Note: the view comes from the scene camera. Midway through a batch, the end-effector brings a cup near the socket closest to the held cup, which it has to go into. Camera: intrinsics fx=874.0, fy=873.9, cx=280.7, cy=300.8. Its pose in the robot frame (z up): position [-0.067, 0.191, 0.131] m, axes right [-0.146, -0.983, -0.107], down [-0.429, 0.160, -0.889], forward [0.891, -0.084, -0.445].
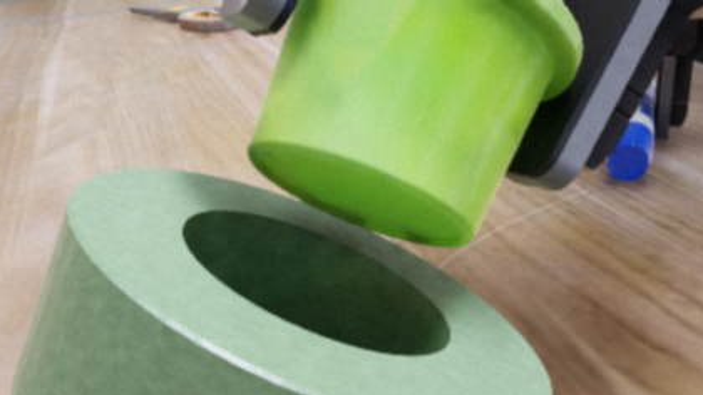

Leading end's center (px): (357, 200)
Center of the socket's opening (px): (318, 276)
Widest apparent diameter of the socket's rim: 290 px
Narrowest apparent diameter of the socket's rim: 94 px
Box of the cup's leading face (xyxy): [245, 144, 473, 249]
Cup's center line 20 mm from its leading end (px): (401, 92)
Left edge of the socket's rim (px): (188, 218)
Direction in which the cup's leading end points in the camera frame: [-0.38, 0.92, -0.10]
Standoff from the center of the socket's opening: 12 mm
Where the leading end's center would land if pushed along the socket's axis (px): (328, 265)
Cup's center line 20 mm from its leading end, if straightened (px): (408, 86)

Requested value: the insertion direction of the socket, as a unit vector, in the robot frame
[0.01, 0.47, -0.88]

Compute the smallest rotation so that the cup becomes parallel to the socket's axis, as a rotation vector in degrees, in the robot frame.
[-7, -23, -12]

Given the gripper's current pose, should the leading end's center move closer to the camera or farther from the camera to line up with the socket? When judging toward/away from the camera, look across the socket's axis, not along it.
Closer

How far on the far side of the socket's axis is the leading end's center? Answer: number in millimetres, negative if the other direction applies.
8

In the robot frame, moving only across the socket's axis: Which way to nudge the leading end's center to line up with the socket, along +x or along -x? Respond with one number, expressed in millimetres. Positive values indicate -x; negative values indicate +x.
7

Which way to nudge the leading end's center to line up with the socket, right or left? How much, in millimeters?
1 mm left

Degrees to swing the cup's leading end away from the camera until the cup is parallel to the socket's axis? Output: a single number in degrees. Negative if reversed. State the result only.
26.6

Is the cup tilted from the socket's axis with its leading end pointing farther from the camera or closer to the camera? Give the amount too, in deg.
26.6° closer

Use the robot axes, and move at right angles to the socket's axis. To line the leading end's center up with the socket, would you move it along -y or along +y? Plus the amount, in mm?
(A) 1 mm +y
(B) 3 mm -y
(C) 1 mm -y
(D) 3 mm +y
D
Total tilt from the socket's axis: 26.7°
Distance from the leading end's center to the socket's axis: 8 mm
